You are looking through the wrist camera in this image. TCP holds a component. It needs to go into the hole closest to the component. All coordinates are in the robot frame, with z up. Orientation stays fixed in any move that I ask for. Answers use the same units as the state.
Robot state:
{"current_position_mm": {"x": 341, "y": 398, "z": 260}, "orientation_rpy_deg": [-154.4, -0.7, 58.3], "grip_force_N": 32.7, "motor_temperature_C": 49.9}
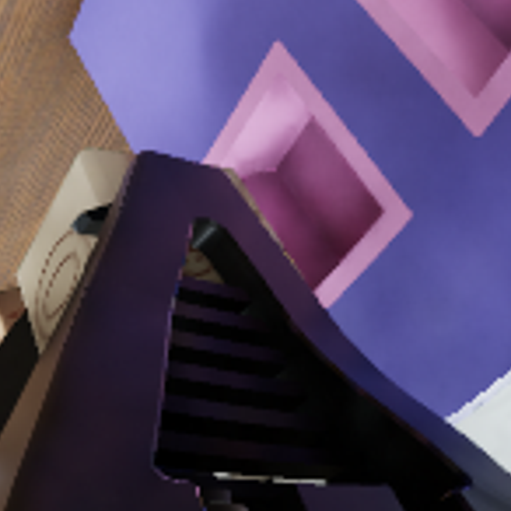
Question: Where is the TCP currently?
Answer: {"x": 341, "y": 398, "z": 260}

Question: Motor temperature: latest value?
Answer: 49.9 C
